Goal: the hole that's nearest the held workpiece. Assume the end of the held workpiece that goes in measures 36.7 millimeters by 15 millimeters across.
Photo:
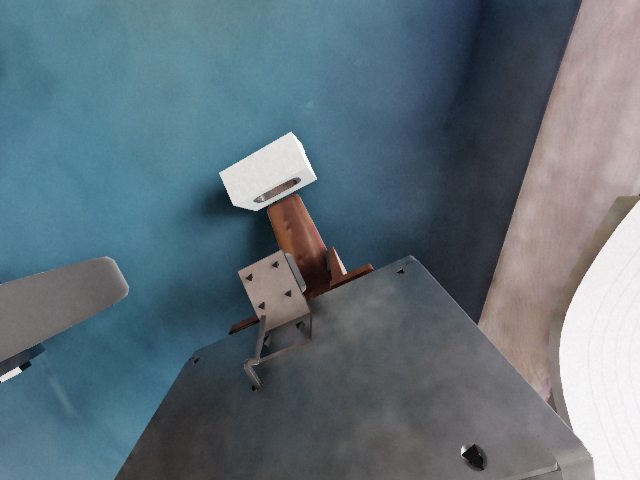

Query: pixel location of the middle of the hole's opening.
[277, 190]
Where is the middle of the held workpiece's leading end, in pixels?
[282, 201]
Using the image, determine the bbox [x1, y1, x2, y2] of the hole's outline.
[257, 179, 297, 200]
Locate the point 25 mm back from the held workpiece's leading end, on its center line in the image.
[291, 222]
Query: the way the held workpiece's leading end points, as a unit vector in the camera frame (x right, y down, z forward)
[-0.39, -0.88, 0.26]
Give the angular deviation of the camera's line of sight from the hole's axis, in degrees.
71
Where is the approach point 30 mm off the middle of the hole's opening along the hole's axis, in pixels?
[291, 221]
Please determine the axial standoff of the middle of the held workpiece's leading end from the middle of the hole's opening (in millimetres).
3.2
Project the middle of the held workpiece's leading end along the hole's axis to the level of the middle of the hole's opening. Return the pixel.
[281, 198]
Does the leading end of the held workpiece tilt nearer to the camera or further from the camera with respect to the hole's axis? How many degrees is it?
12 deg further
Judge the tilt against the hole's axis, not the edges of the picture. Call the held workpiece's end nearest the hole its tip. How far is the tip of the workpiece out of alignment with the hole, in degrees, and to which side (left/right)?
2 degrees, right
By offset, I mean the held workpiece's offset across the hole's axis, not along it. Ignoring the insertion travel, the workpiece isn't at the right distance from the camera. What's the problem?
It's too far from the camera.
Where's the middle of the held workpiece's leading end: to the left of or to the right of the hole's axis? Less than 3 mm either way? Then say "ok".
ok
